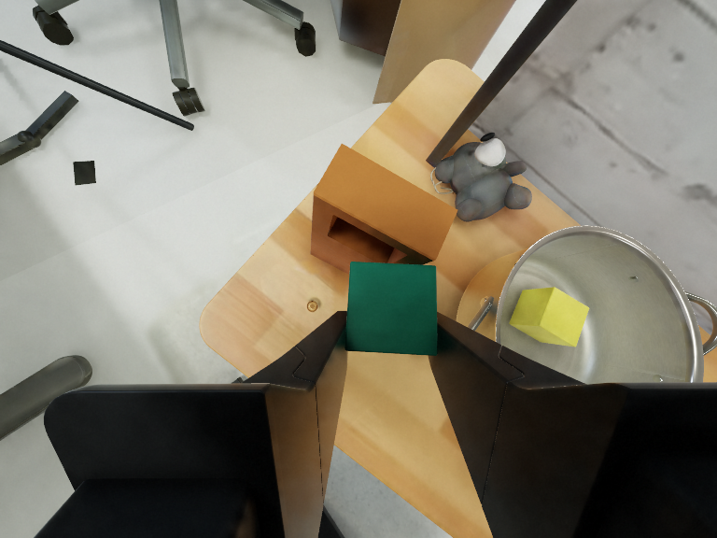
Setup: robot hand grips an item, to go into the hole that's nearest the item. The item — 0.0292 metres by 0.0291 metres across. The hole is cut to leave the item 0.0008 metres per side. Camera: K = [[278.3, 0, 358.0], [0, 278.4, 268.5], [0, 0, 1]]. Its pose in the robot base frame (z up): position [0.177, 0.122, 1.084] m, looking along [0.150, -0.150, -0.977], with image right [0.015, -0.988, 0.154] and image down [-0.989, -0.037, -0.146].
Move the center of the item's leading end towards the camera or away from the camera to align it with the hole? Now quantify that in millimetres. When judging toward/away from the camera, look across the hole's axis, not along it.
Away, 5.1 mm
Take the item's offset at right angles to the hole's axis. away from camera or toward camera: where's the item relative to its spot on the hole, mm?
toward camera, 5.1 mm
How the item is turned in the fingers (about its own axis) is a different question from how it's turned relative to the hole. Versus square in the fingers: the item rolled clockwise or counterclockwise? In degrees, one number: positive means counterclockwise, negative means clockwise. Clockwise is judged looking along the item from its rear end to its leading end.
0
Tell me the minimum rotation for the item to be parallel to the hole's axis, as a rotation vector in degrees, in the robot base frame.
[-2, -4, -23]
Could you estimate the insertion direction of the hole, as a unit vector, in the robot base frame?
[0.90, -0.43, 0.00]
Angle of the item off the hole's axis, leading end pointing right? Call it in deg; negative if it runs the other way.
-23
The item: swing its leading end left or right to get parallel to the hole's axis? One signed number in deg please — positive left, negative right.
-23
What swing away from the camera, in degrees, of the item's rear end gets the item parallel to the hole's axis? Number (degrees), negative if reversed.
2
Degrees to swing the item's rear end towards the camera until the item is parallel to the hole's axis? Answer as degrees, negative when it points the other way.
-2
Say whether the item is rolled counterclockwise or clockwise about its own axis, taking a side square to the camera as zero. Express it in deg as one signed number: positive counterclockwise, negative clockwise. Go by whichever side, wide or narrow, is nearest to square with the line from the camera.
-5
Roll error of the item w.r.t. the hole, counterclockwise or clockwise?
Counterclockwise
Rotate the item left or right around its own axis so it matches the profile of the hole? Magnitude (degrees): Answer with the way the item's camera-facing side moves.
Right, 12 degrees
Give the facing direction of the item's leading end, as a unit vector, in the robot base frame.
[1.00, -0.05, -0.08]
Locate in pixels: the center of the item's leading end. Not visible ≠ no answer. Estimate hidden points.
(389, 272)
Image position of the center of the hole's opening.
(362, 244)
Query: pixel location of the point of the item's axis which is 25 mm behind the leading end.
(387, 339)
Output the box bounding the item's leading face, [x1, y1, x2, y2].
[350, 260, 436, 281]
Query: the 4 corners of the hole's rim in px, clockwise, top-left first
(333, 214), (408, 255), (385, 267), (327, 235)
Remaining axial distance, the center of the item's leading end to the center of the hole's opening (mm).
7.1 mm
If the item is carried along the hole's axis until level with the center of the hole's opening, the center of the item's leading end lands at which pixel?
(396, 256)
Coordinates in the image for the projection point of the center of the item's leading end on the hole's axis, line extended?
(355, 259)
